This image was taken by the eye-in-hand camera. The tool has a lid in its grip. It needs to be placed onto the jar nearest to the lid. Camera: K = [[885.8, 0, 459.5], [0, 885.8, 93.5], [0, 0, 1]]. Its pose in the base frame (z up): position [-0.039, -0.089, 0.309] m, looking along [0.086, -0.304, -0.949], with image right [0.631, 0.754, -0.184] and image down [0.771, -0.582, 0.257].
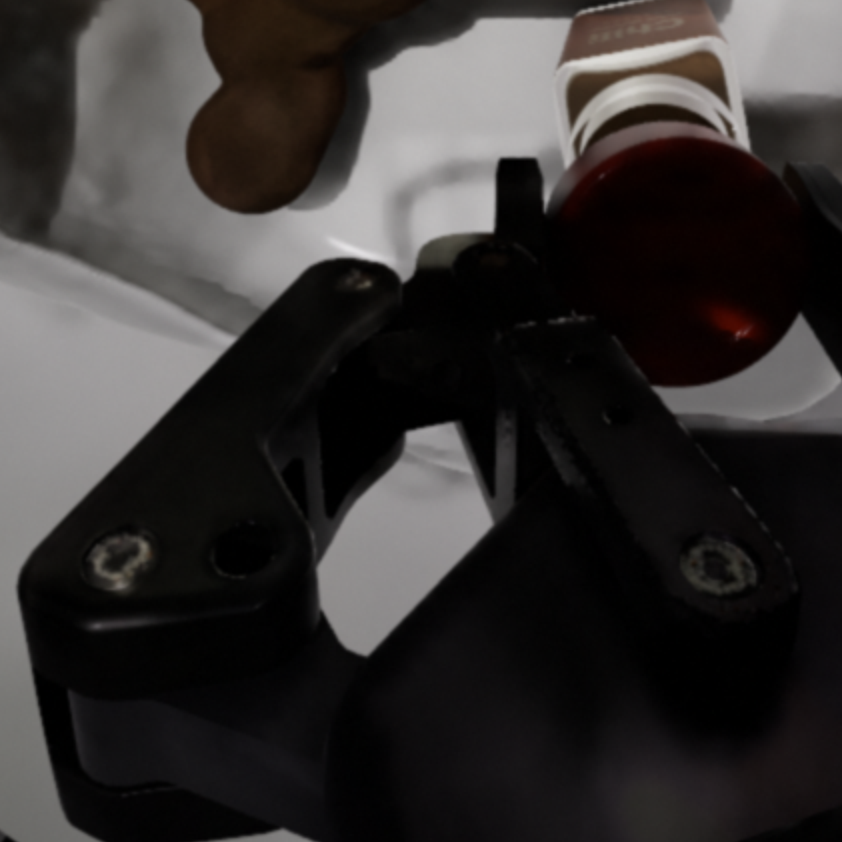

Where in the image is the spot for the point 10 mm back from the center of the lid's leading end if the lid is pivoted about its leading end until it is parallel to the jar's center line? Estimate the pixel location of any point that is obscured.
[664, 263]
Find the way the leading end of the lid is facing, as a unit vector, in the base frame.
[0.00, -0.19, -0.98]
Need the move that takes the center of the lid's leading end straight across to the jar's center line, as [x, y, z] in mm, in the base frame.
[-1.8, 0.8, 0.0]
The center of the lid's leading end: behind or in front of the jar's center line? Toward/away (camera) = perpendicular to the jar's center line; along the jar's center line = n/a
behind
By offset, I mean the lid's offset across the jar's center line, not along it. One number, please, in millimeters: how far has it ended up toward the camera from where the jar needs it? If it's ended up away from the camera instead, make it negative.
-2.0 mm
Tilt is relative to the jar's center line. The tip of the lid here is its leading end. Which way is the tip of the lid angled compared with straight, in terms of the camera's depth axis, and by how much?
Away from the camera, 5.7°
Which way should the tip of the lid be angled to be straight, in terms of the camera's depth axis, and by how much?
Toward the camera, 5.7°
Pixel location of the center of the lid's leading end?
[662, 239]
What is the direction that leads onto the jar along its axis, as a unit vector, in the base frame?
[0.00, 0.00, -1.00]
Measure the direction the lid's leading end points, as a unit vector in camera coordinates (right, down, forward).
[0.04, -0.15, 0.99]
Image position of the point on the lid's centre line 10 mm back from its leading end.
[673, 257]
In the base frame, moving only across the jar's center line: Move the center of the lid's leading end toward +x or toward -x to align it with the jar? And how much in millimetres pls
1.8 mm -x
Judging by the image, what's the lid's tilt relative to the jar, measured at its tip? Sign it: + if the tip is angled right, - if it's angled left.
-9.1°
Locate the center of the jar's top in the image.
[656, 178]
